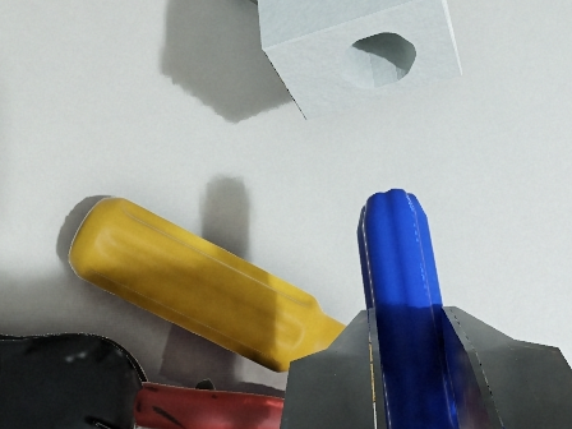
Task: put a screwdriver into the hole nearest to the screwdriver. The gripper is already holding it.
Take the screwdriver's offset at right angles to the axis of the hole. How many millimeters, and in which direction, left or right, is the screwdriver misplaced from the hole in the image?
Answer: 2.4 mm, left
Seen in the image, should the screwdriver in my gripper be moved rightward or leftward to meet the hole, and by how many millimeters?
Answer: Rightward, 2.4 mm
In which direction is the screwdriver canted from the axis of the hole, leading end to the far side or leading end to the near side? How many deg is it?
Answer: near side, 1°
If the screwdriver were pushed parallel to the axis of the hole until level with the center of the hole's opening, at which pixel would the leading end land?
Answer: (365, 57)
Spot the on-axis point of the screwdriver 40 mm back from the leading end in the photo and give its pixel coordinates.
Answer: (417, 393)
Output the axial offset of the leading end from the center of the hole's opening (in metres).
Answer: 0.0361 m
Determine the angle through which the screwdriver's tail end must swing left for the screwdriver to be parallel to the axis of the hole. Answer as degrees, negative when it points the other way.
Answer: 0
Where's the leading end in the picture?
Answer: (388, 199)
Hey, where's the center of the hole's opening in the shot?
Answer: (377, 61)
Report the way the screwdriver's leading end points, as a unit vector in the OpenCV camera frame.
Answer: [-0.11, -0.91, 0.39]
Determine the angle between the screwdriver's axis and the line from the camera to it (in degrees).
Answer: 60°
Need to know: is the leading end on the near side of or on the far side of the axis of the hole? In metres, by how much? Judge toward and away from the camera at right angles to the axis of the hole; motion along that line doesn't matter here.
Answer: near side, 0.0021 m
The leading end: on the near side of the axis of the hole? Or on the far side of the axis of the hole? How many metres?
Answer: near side, 0.0021 m
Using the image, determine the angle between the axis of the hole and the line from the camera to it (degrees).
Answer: 50°
